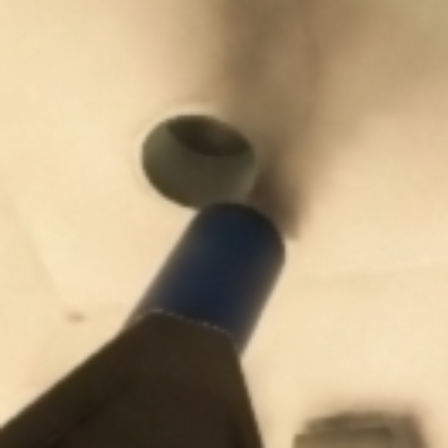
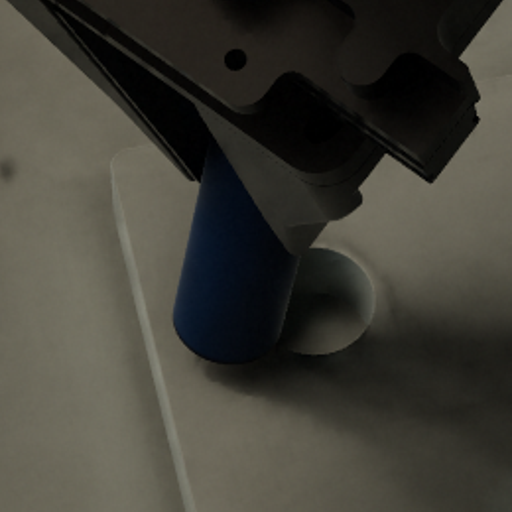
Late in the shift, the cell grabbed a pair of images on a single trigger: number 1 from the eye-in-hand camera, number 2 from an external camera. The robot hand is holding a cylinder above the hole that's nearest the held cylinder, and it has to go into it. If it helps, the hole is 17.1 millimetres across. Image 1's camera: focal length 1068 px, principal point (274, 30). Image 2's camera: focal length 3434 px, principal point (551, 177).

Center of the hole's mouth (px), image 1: (198, 163)
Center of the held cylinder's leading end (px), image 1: (236, 246)
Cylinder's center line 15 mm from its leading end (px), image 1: (203, 305)
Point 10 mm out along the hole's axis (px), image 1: (185, 206)
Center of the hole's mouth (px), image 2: (314, 300)
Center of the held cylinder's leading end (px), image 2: (226, 321)
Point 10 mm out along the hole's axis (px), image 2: (315, 267)
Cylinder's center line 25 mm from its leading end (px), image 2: (252, 215)
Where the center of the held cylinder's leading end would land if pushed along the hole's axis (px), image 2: (226, 332)
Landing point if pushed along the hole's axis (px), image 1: (239, 231)

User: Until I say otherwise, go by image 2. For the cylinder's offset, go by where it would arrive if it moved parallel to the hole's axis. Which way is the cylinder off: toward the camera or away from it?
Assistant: Toward the camera, 5 mm.

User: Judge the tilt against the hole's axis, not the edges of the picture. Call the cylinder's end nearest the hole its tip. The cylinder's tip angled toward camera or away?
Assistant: toward

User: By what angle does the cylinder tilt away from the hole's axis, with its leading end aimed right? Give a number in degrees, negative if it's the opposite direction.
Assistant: -7.9

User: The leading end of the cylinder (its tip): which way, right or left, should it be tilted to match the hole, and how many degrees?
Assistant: Right, 7.9°
